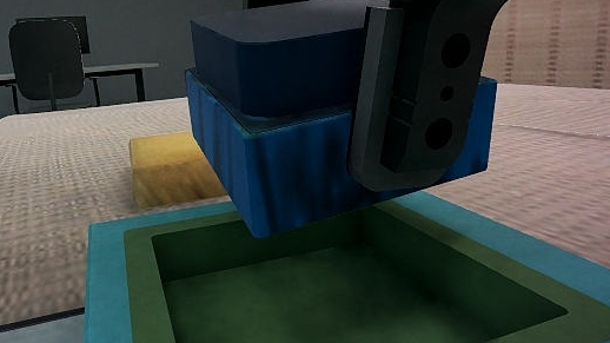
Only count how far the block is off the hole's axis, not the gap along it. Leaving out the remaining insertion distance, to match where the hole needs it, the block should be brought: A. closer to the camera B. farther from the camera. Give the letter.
A

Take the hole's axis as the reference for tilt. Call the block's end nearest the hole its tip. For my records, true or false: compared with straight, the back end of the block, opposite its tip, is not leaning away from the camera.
True

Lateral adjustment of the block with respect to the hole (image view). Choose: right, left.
Left

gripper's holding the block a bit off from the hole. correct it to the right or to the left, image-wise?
to the left

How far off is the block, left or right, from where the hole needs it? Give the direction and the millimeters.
2.1 mm right
